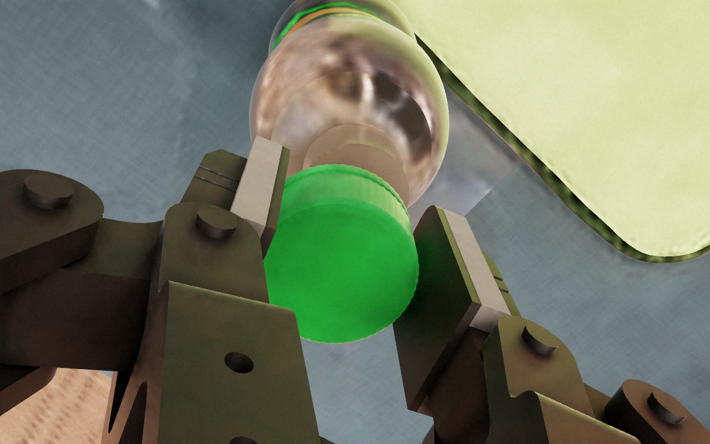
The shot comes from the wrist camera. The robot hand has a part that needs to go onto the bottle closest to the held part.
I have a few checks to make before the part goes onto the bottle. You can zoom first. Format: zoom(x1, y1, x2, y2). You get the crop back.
zoom(190, 70, 500, 380)
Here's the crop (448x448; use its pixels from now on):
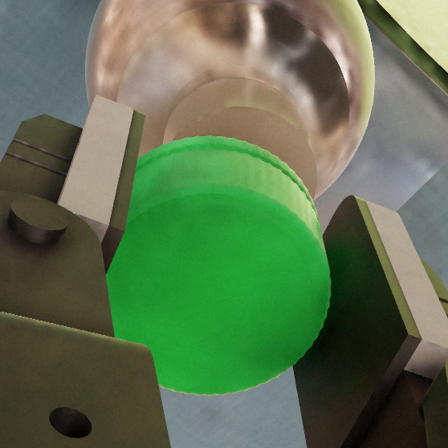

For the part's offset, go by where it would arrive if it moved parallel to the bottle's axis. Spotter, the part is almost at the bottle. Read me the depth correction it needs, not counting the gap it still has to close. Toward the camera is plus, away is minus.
-2.1 mm

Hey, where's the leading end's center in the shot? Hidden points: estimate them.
[208, 237]

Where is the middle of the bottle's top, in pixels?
[238, 181]

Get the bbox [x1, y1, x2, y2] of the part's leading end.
[98, 133, 318, 330]

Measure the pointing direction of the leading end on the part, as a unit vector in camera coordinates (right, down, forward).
[-0.05, -0.43, 0.90]

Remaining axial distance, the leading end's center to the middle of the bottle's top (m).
0.0235 m

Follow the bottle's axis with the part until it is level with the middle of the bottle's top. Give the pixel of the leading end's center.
[208, 170]
